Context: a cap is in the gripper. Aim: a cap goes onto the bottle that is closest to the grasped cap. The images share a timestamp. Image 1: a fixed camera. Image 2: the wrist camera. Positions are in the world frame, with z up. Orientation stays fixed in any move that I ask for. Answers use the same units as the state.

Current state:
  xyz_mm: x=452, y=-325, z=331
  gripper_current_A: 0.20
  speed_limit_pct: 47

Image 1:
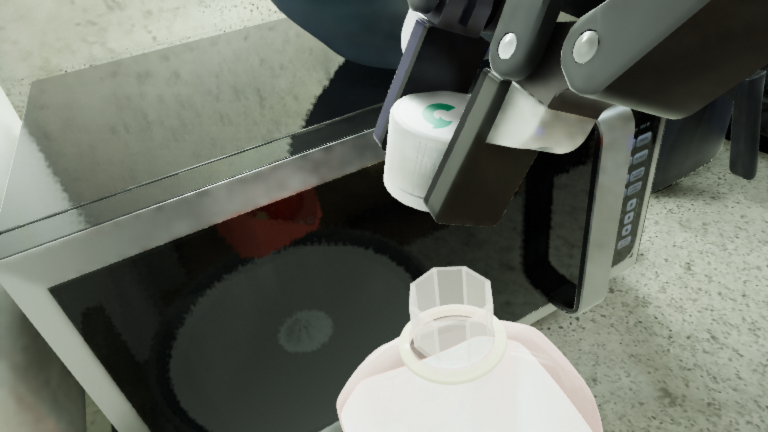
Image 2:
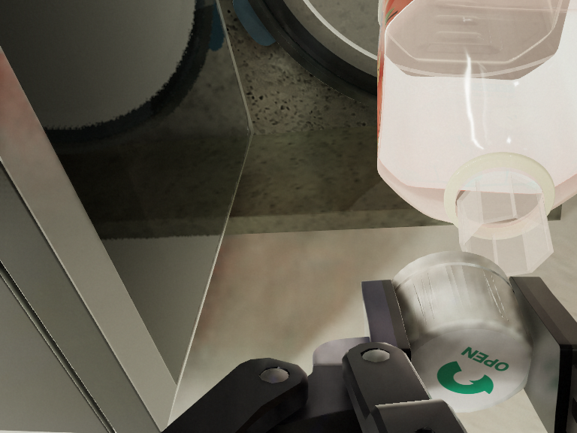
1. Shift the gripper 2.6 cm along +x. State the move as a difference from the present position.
x=26, y=0, z=0
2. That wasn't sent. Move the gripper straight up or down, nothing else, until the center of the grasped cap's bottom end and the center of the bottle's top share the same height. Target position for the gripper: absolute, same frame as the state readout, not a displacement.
x=452, y=-325, z=305
